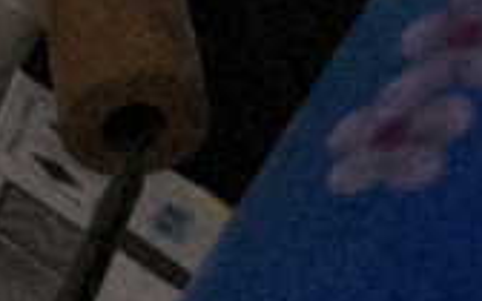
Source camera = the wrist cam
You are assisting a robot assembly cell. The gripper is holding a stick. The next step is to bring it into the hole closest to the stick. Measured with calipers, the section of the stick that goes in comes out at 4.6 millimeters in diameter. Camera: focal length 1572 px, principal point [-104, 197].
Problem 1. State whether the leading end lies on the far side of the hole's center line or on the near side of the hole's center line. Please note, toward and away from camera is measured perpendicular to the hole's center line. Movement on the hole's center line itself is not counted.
Near side

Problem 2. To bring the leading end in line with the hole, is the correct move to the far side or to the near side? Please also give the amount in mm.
Far side, 6 mm

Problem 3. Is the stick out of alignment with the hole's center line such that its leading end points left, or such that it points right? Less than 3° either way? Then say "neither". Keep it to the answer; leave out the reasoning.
Right

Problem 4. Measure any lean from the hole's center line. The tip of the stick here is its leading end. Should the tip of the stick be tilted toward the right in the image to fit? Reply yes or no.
no

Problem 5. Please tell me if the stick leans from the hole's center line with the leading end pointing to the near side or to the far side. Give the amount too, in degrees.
Far side, 23.5°

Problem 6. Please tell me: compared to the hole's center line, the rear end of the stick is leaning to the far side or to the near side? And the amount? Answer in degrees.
Near side, 23.5°
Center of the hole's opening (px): [134, 127]
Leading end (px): [148, 134]
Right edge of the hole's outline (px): [169, 121]
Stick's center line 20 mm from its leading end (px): [119, 199]
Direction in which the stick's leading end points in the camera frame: [0.32, -0.45, 0.84]
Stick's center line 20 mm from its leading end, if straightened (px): [167, 244]
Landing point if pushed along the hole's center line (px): [142, 98]
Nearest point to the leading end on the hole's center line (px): [140, 163]
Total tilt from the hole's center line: 27.4°
